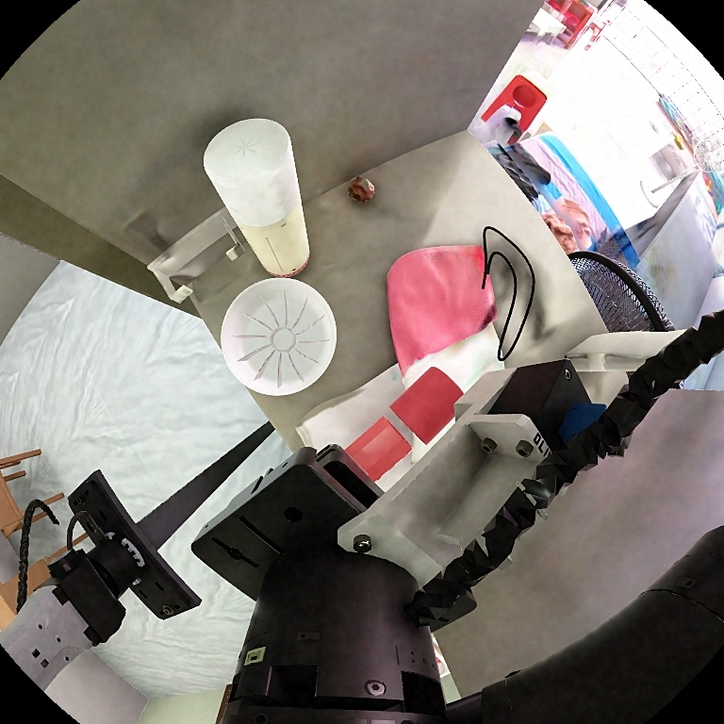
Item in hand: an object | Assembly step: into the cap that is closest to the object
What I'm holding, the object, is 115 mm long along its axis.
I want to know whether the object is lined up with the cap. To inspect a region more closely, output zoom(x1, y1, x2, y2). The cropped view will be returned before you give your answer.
zoom(340, 370, 440, 470)
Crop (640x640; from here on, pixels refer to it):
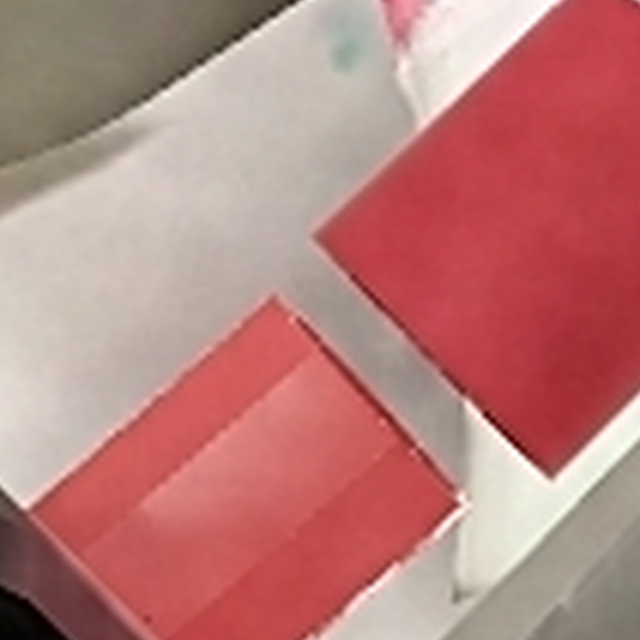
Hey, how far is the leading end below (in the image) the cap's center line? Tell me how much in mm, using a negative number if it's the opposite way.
-1
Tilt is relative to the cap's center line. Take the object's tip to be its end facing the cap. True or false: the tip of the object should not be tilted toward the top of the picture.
False
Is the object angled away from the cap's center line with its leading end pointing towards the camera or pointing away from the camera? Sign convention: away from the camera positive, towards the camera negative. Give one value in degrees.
-0.9
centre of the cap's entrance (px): (430, 358)
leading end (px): (374, 402)
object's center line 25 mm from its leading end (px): (174, 574)
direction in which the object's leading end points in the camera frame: [0.74, -0.67, 0.02]
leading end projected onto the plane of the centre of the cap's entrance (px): (426, 353)
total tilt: 2.0°
